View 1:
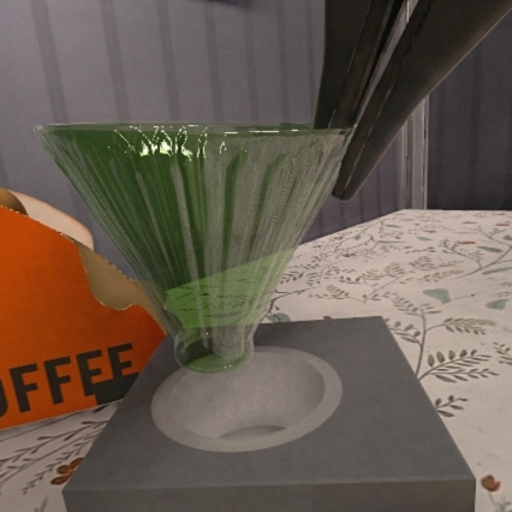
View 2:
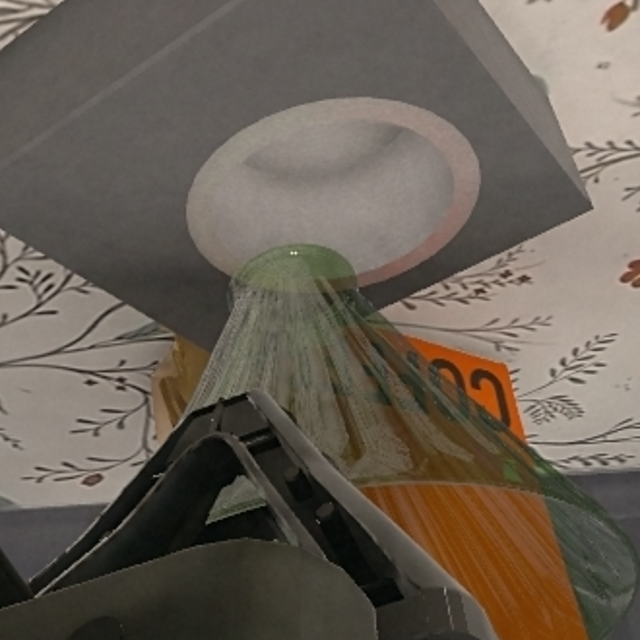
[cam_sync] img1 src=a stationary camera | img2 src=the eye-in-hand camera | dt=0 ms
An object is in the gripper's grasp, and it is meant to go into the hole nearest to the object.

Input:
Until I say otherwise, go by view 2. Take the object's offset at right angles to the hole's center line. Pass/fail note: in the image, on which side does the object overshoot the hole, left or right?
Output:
Left
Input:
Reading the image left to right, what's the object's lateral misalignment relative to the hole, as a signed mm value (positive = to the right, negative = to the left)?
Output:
-12 mm
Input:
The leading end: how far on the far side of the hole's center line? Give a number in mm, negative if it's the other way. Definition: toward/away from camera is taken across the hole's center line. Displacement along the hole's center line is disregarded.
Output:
22
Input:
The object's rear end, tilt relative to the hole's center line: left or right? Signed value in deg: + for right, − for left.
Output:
1
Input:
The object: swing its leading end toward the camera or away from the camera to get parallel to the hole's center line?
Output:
Toward
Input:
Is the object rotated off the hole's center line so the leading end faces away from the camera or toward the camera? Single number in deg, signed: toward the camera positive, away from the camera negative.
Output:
-8
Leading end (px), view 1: (214, 352)
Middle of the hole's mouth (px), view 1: (246, 387)
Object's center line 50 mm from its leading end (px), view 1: (209, 223)
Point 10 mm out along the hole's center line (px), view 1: (243, 360)
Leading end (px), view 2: (291, 288)
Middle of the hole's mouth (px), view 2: (332, 207)
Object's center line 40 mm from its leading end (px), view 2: (317, 433)
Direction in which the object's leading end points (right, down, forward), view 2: [-0.08, -0.70, 0.71]
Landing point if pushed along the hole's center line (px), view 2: (290, 277)
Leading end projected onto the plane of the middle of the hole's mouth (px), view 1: (215, 360)
